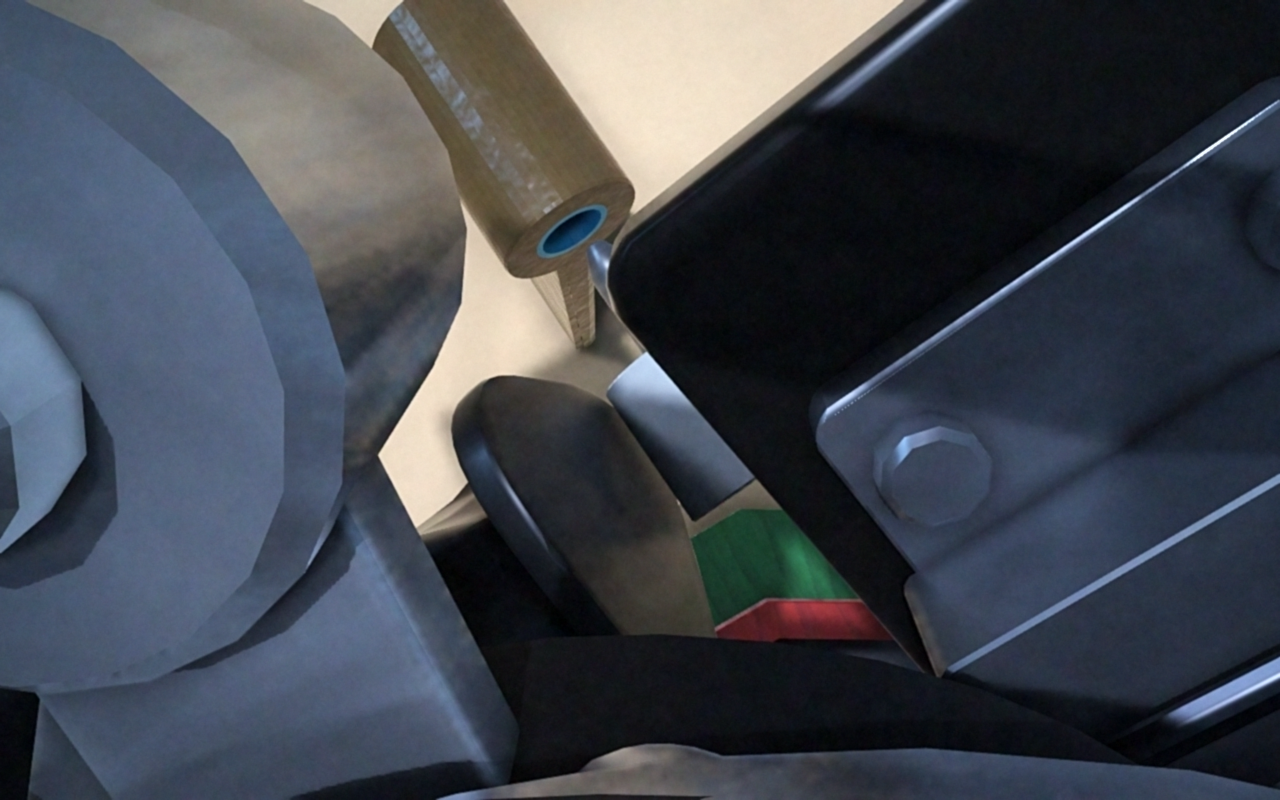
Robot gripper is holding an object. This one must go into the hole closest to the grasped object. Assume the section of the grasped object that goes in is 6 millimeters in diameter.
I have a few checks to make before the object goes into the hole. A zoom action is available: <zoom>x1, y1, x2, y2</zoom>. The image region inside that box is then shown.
<zoom>490, 100, 660, 270</zoom>
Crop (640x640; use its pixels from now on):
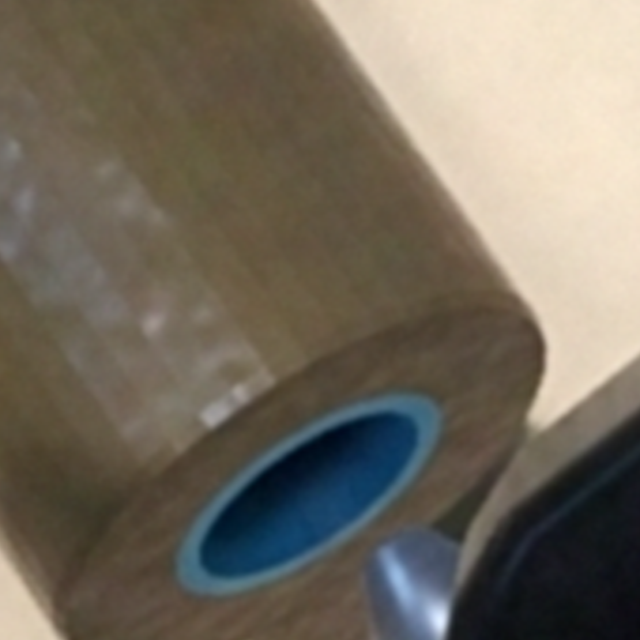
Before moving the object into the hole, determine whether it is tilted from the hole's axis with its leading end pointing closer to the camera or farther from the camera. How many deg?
closer, 4°
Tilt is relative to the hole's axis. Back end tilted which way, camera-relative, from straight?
Away from the camera.
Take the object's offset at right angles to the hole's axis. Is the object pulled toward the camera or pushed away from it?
pulled
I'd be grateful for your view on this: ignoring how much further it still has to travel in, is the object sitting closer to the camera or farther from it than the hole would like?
closer
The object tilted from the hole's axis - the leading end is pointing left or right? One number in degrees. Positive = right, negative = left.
-1
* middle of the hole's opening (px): [309, 496]
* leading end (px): [390, 545]
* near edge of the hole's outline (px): [281, 455]
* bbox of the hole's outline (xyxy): [198, 412, 418, 578]
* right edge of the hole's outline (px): [416, 422]
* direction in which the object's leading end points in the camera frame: [-0.56, -0.81, 0.14]
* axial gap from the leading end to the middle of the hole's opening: 6.2 mm
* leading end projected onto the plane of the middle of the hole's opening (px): [297, 409]
